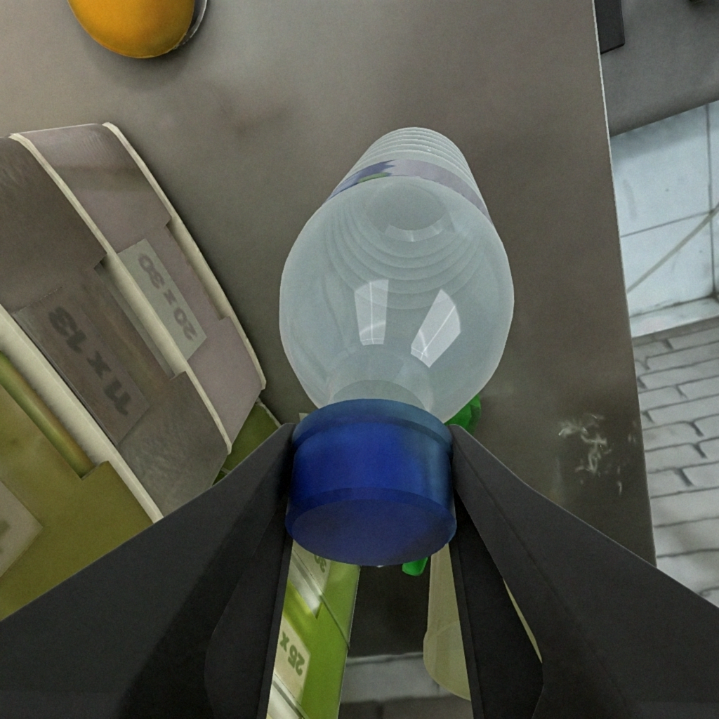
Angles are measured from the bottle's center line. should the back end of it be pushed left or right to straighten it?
left
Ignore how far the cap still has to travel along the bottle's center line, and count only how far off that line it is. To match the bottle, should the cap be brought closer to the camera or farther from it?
Farther
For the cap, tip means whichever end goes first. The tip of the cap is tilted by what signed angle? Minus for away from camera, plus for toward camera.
+16.9°
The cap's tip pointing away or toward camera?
toward
